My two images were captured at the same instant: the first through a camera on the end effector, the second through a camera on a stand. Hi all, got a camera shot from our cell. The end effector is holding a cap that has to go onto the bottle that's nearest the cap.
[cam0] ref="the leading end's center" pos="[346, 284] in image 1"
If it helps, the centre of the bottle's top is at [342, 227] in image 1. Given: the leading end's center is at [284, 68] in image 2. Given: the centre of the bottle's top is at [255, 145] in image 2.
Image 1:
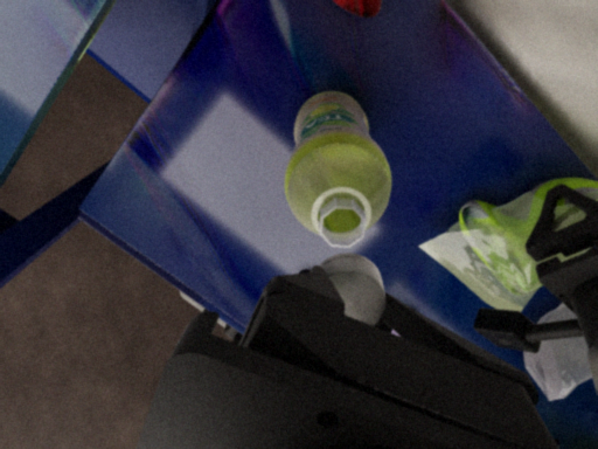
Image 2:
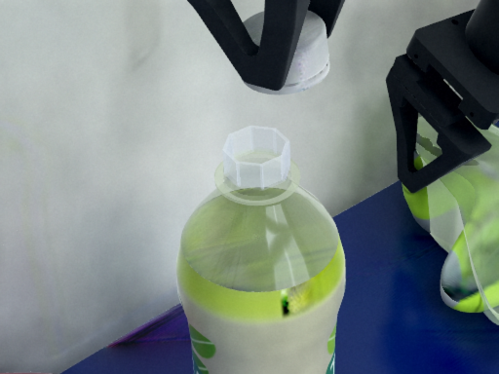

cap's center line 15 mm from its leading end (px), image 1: [348, 302]
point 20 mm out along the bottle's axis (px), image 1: [344, 246]
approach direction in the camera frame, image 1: [0.05, -0.44, 0.90]
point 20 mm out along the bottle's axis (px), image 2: [253, 100]
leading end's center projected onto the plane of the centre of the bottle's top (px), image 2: [287, 146]
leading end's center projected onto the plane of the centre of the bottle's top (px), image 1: [343, 247]
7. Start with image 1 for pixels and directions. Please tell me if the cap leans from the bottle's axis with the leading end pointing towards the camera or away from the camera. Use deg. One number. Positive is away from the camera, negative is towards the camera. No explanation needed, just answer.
4
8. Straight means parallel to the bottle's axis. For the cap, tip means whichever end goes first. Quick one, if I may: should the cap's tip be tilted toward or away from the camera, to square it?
Toward
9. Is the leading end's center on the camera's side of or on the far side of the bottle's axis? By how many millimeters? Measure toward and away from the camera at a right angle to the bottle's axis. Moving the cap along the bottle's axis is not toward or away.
far side, 11.5 mm
